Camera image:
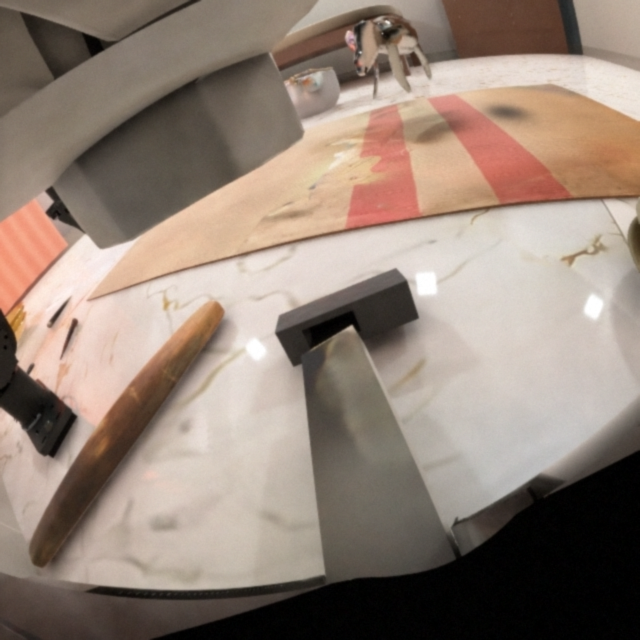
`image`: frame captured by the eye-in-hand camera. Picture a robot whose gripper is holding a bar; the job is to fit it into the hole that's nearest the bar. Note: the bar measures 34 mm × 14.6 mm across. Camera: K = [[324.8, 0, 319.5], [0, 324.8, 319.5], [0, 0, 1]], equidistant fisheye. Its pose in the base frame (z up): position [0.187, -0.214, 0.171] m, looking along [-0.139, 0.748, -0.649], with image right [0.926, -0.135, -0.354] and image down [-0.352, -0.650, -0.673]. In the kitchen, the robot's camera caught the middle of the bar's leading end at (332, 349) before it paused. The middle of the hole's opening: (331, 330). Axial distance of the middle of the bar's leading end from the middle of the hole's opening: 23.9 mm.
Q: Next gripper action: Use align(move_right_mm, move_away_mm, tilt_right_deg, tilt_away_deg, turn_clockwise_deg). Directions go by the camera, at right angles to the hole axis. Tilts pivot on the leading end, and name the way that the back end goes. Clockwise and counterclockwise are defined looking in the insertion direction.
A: align(0.5, -0.3, -5, 1, 9)
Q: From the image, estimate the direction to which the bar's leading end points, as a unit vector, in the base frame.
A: [-0.08, 0.95, -0.31]
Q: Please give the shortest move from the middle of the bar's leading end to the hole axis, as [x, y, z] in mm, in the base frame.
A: [0.5, 0.0, 0.1]
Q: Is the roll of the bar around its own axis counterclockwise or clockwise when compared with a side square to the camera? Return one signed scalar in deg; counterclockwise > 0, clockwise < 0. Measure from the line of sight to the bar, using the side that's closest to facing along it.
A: +16.9
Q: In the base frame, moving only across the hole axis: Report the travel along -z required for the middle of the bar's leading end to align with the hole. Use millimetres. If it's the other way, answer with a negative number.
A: 0
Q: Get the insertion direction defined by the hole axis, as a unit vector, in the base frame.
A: [0.00, 0.95, -0.31]
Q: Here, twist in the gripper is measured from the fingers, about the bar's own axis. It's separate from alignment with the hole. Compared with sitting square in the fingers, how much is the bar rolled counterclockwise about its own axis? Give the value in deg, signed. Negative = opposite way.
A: +8.3
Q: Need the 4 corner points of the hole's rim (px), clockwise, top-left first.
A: (301, 330), (352, 310), (361, 330), (311, 350)
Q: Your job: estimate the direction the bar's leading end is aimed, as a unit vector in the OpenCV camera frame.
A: [-0.10, -0.38, 0.92]
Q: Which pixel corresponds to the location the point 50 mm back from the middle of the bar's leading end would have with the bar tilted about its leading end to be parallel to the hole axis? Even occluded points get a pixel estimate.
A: (338, 404)
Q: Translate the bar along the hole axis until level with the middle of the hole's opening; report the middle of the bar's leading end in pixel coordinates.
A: (330, 331)
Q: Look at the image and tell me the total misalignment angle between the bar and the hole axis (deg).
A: 4.8 degrees
